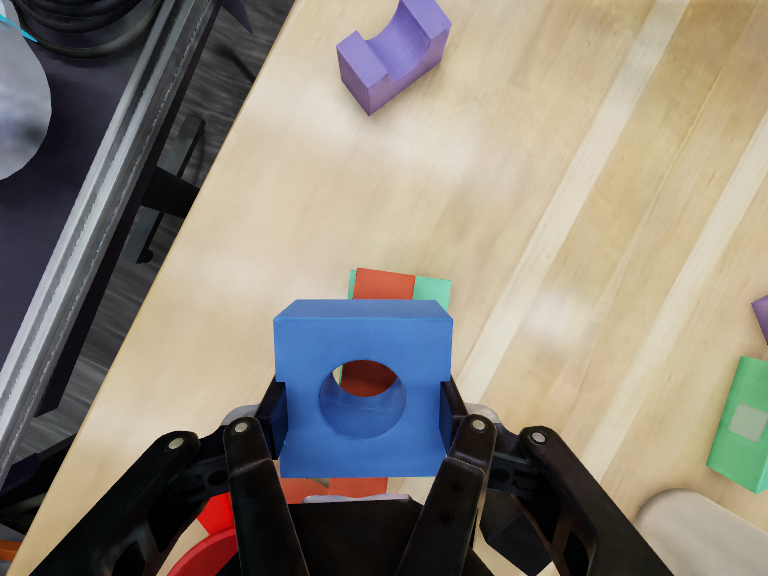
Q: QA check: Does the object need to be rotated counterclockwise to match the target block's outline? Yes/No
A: No
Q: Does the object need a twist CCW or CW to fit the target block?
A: It needs a 7.0° twist CW.
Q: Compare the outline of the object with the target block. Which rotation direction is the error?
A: Counterclockwise
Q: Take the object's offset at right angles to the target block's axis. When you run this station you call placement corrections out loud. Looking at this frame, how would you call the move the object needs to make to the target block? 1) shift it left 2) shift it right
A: 2
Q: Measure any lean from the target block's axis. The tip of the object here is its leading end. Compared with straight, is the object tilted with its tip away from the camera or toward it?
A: It's tilted with its tip toward the camera.
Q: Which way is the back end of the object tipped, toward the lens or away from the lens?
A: Away from the lens
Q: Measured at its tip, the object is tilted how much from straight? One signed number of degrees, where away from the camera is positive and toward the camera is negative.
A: -7.7°
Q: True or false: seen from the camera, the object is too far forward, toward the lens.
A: True
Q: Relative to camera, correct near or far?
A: Far
